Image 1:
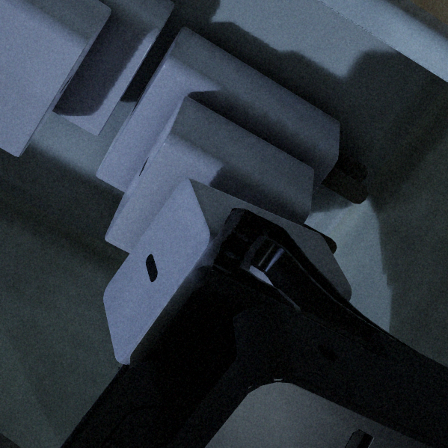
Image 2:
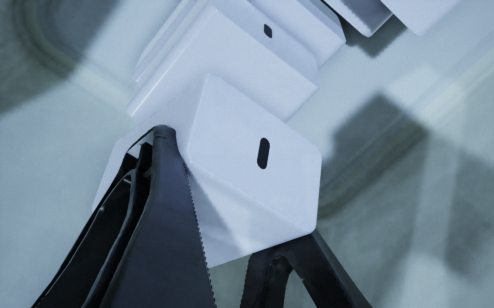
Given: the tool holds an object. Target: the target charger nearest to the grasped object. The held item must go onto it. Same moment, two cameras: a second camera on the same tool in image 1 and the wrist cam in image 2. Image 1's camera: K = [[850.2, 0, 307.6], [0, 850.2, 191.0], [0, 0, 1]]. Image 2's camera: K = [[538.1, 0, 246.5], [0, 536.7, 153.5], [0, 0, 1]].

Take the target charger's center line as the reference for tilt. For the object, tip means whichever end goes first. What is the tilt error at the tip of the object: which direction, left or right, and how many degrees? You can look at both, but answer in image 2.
Right, 4°
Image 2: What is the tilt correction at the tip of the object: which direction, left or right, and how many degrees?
Left, 4°
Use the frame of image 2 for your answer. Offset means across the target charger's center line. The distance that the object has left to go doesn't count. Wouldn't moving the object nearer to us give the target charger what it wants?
Yes
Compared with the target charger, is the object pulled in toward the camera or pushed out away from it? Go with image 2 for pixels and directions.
Pushed out
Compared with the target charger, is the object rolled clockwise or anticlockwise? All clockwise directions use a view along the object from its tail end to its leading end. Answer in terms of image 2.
clockwise
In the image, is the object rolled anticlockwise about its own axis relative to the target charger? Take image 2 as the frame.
no
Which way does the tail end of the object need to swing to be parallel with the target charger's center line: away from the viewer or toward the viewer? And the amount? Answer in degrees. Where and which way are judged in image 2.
toward, 22°
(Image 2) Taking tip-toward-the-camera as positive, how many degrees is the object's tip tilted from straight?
22 degrees
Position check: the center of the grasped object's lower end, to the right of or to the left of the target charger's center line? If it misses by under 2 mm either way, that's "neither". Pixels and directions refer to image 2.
neither
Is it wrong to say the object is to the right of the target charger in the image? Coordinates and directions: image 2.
No
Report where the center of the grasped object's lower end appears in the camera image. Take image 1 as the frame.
(213, 260)
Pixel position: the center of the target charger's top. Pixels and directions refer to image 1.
(204, 230)
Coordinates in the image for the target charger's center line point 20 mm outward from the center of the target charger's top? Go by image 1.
(191, 275)
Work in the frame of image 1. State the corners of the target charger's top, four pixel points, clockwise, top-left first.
(166, 137), (310, 217), (238, 312), (101, 241)
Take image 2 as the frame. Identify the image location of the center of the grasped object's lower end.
(217, 142)
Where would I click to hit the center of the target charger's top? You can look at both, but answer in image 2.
(220, 102)
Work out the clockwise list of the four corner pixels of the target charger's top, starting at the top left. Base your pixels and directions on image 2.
(211, 4), (320, 88), (228, 182), (124, 116)
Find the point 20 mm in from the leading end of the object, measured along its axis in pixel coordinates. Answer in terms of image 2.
(202, 205)
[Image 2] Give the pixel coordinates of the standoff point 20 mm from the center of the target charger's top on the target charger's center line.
(215, 139)
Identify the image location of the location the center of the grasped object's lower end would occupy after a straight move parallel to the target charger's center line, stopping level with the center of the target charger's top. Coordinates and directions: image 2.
(220, 116)
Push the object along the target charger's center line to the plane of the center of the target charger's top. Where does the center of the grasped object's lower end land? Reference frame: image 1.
(221, 229)
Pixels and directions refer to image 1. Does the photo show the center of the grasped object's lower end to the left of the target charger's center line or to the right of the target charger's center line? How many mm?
right, 4 mm
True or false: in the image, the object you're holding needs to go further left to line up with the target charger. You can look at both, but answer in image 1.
True
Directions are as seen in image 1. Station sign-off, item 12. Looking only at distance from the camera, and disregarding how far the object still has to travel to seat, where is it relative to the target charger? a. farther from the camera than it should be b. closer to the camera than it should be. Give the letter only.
b
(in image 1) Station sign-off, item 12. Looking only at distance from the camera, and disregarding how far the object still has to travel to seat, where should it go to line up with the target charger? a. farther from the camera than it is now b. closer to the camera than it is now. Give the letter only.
a
